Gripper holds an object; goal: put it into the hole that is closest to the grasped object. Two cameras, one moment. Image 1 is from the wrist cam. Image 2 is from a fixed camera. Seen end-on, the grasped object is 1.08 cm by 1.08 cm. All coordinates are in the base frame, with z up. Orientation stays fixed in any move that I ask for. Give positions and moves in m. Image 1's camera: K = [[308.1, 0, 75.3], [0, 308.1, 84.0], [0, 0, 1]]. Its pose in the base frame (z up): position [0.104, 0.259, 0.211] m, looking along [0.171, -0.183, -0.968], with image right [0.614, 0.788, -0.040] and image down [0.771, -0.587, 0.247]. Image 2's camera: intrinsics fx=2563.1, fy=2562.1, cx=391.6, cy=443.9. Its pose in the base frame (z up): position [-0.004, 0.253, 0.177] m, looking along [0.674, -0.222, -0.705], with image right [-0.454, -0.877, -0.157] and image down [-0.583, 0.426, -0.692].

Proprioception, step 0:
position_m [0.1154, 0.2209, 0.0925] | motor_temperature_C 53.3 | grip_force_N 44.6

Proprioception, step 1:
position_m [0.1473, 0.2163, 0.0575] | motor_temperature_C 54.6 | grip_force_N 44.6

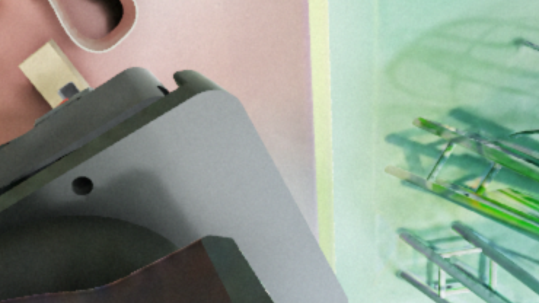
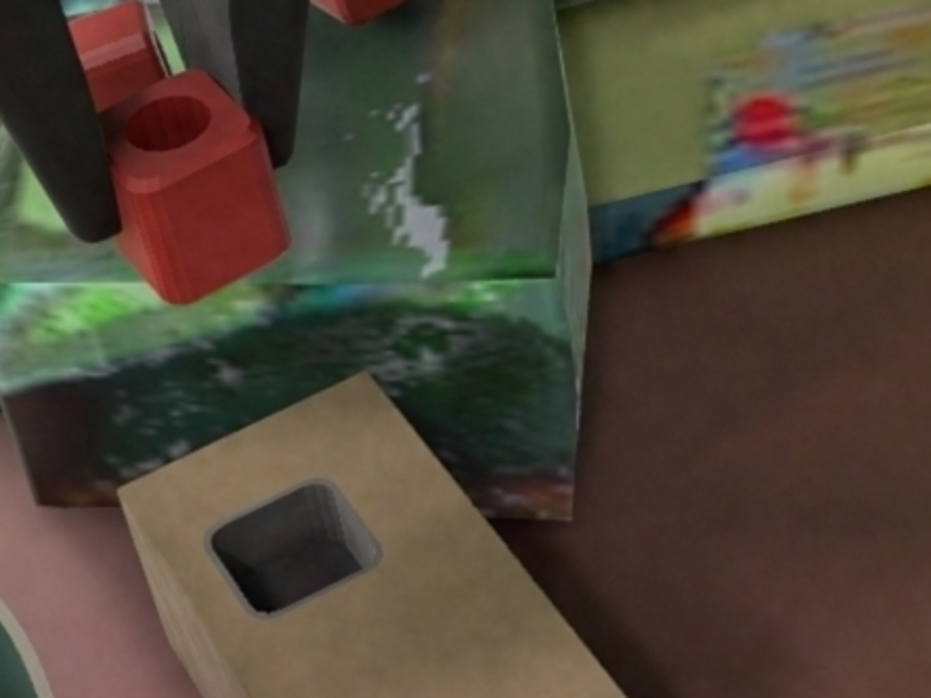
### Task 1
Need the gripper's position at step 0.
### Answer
[0.1154, 0.2209, 0.0925]

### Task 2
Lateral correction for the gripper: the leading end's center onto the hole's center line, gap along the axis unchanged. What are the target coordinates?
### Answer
[0.1474, 0.2160, 0.0575]

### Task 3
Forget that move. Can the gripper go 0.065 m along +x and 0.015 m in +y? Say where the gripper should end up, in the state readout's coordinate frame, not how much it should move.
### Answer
[0.2123, 0.2313, 0.0575]
